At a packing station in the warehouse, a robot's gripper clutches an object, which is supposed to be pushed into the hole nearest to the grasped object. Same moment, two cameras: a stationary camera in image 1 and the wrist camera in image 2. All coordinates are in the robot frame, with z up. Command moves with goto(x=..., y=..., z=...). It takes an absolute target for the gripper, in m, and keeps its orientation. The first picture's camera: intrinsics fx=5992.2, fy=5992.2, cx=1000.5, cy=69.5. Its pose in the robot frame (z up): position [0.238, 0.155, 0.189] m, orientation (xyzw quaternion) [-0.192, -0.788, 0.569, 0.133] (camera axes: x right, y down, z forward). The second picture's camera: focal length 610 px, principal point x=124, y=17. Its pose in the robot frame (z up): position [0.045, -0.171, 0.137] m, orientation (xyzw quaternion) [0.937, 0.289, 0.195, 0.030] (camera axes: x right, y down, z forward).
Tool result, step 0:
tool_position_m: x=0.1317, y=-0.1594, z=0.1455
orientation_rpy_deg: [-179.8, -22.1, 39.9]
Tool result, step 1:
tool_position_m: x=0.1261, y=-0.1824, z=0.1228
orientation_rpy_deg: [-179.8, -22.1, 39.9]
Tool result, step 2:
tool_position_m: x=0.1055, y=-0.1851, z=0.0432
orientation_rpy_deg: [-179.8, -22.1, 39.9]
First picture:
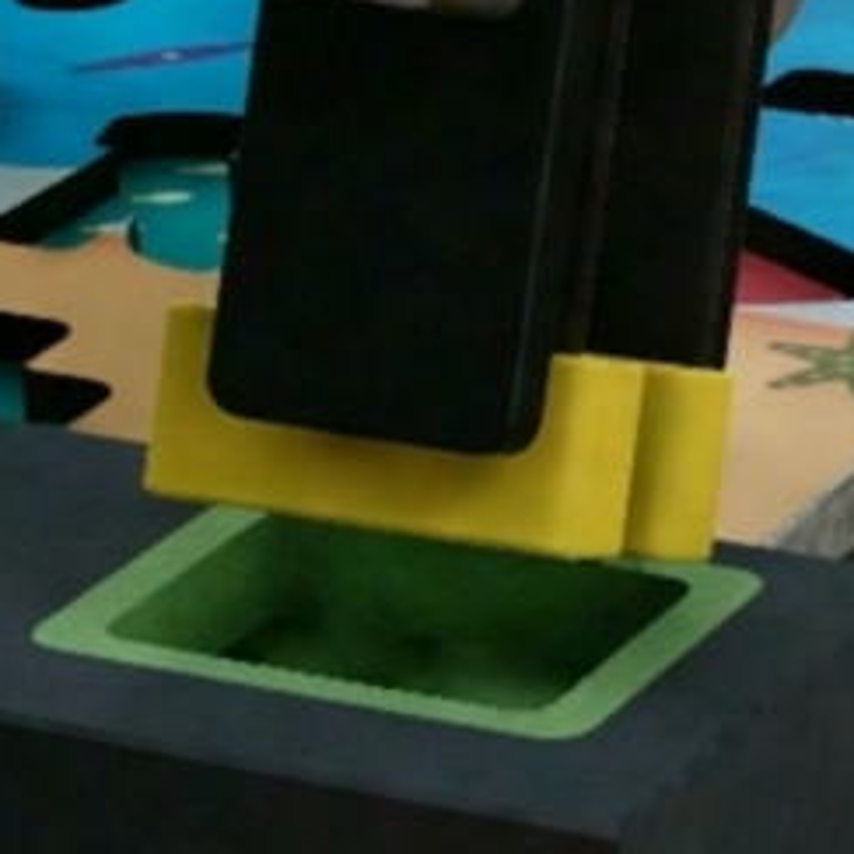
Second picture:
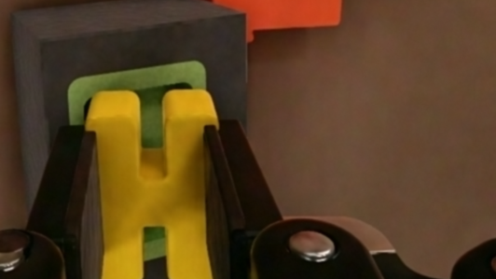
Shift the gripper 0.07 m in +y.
goto(x=0.1055, y=-0.1151, z=0.0432)
